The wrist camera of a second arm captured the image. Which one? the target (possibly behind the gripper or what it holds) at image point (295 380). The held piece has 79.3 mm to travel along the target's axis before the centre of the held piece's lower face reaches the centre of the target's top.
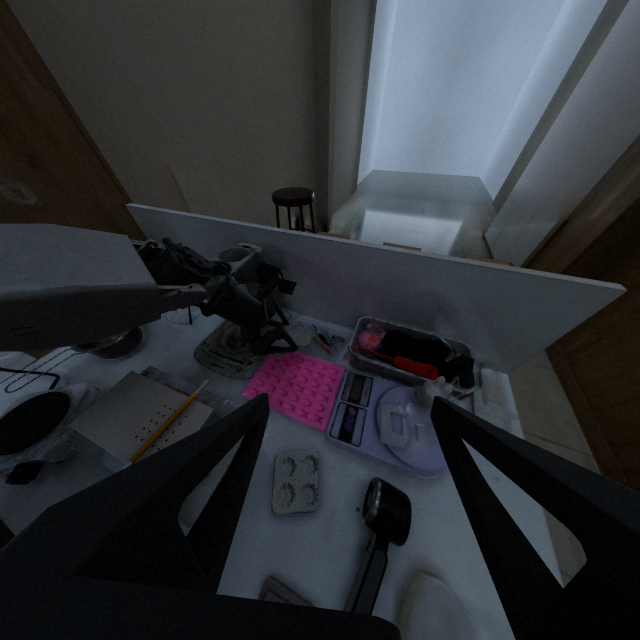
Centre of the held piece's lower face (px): [289, 340]
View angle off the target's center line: 26°
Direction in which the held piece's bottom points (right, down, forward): [0.07, 0.77, 0.63]
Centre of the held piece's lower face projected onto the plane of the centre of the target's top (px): [293, 359]
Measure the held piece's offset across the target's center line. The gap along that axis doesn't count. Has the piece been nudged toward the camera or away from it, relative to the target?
Away from it
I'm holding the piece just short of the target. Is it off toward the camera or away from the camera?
It's off away from the camera.
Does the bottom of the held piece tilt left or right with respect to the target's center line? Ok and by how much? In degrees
Right, 1°
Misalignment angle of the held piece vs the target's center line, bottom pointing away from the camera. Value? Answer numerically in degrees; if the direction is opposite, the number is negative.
-9
